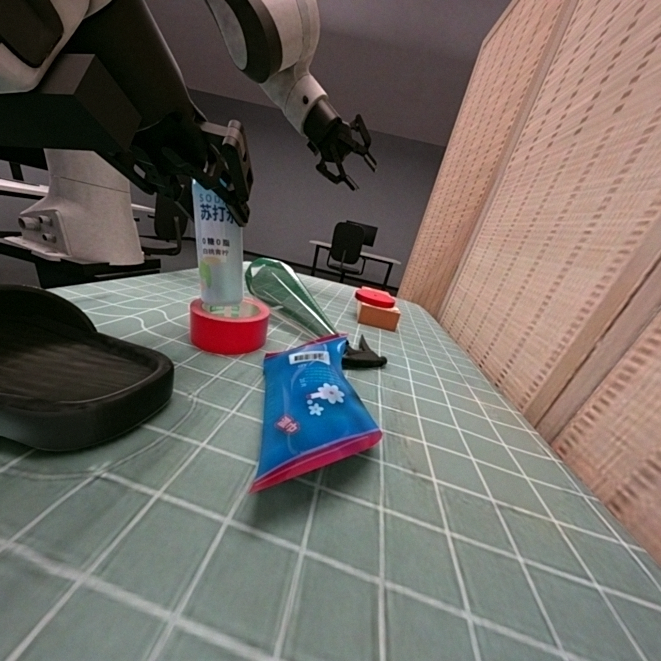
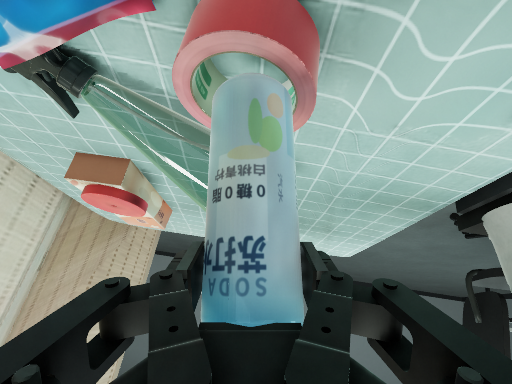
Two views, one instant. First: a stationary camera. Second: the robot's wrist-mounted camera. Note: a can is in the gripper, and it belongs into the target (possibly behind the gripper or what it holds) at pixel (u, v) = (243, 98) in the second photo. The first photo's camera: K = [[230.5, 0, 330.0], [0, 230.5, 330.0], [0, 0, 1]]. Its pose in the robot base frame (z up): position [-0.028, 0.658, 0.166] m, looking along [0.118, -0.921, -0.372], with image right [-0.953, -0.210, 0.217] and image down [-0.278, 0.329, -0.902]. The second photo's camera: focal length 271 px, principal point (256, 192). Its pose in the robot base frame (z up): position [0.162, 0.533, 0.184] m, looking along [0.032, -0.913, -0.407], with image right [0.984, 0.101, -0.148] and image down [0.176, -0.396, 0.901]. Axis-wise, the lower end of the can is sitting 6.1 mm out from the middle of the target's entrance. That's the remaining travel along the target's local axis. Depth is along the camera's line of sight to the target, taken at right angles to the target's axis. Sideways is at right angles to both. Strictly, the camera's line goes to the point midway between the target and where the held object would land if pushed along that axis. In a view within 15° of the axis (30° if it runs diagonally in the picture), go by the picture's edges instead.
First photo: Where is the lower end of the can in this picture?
(223, 303)

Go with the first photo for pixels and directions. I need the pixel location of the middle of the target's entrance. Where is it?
(232, 307)

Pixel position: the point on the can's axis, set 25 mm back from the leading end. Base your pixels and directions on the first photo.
(222, 284)

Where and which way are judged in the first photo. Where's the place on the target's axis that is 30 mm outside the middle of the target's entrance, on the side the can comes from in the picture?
(233, 286)

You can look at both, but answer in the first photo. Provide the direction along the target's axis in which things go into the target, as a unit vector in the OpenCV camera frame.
[-0.22, 0.90, 0.37]

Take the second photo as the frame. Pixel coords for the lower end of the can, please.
(252, 95)

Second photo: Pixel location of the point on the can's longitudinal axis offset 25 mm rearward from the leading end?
(252, 128)

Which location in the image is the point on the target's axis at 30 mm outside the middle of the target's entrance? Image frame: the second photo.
(236, 133)

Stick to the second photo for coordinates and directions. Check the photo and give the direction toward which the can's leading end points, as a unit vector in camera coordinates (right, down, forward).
[-0.01, -0.95, 0.32]

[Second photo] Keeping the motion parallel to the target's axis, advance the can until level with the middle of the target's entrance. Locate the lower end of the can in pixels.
(253, 88)

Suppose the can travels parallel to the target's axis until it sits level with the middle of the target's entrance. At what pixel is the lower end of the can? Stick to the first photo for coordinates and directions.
(223, 308)

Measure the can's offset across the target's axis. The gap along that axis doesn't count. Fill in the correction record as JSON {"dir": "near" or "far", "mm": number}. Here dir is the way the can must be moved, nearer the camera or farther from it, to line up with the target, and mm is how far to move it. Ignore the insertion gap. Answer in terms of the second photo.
{"dir": "far", "mm": 11.7}

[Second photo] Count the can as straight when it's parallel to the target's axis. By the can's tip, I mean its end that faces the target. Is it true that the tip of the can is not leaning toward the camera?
No

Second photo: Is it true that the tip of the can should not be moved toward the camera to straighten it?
Yes

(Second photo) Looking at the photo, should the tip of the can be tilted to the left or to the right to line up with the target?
To the right.

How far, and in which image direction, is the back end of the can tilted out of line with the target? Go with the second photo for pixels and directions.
10° to the right

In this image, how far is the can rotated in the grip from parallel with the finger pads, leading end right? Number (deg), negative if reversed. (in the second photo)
-1

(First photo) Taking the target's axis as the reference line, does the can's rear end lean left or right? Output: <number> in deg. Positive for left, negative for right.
5

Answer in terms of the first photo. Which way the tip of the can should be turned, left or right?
It should be turned to the left.
